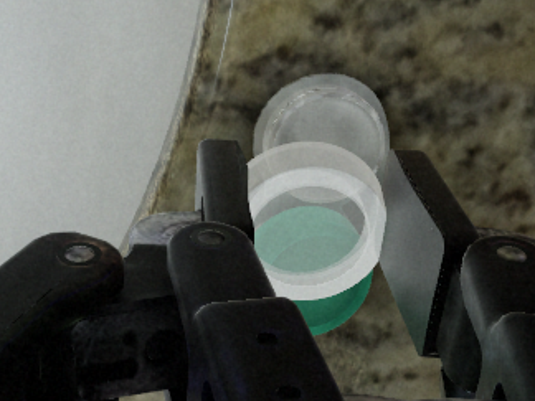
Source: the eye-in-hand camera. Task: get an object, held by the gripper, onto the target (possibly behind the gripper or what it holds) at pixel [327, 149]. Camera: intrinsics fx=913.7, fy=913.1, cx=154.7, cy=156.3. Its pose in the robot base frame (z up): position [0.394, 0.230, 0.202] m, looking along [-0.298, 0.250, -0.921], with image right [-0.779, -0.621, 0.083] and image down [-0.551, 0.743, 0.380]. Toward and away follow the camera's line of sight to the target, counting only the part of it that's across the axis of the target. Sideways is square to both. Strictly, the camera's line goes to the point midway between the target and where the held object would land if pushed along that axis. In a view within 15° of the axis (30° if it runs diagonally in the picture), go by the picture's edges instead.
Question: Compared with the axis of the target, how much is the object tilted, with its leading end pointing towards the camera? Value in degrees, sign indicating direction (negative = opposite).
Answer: +2
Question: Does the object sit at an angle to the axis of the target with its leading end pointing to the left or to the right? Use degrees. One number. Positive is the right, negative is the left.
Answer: +7
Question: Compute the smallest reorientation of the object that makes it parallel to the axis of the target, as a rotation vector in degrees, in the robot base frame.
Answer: [7, -1, 0]
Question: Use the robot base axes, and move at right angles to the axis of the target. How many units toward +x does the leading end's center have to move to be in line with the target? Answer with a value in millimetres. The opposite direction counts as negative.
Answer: -8.8
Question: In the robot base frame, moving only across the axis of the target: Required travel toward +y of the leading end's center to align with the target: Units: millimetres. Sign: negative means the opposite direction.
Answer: -8.9
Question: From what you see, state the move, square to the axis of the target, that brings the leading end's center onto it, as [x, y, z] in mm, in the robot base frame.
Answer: [-8.8, -8.9, 0.0]
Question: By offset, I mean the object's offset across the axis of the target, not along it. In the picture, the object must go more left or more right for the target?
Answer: More right
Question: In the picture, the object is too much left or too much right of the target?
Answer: Too much left
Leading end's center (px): (302, 213)
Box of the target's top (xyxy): [268, 92, 385, 203]
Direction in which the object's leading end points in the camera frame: [0.01, -0.46, 0.89]
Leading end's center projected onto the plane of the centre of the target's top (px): (272, 157)
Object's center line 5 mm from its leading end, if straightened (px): (308, 224)
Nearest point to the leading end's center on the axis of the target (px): (364, 203)
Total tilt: 7 degrees
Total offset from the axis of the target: 12.5 mm
